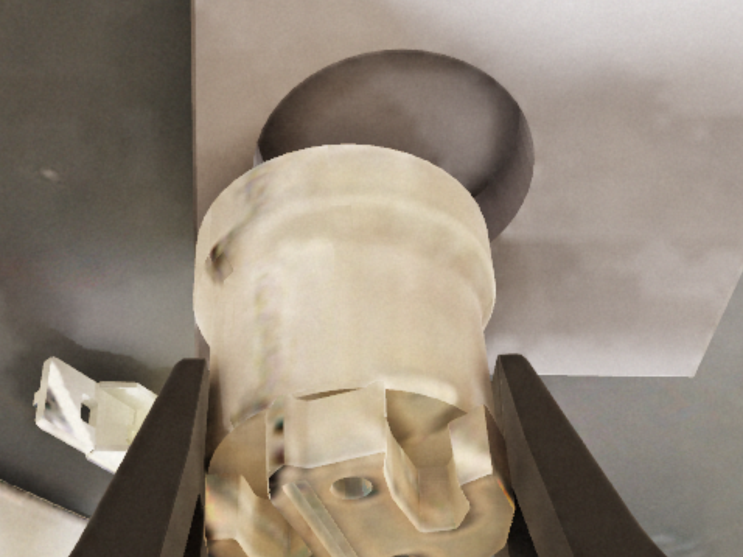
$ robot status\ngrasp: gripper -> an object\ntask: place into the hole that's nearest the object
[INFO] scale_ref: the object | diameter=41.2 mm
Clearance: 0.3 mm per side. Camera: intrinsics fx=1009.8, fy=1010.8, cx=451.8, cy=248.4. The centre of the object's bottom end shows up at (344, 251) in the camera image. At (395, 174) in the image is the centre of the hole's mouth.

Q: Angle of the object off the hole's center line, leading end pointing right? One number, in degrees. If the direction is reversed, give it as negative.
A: 1.0
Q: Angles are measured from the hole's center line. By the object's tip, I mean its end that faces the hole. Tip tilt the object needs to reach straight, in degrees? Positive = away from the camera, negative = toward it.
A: +4.2°
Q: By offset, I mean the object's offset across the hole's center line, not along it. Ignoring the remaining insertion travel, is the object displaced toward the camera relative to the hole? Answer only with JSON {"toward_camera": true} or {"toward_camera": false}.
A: {"toward_camera": false}
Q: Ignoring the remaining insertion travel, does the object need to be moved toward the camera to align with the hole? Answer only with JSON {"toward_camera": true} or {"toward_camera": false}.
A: {"toward_camera": true}
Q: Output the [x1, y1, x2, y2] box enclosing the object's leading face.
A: [197, 139, 487, 343]
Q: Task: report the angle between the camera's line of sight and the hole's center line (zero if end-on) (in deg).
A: 37.7°
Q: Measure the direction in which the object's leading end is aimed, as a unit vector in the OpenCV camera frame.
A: [-0.11, -0.72, 0.69]
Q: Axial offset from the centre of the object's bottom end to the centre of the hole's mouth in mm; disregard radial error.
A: 11 mm
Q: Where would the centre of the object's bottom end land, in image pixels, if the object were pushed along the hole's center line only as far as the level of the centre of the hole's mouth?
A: (341, 203)
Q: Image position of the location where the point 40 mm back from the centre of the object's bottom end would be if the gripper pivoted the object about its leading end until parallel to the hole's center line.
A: (360, 489)
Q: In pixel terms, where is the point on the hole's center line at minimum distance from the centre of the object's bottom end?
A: (402, 221)
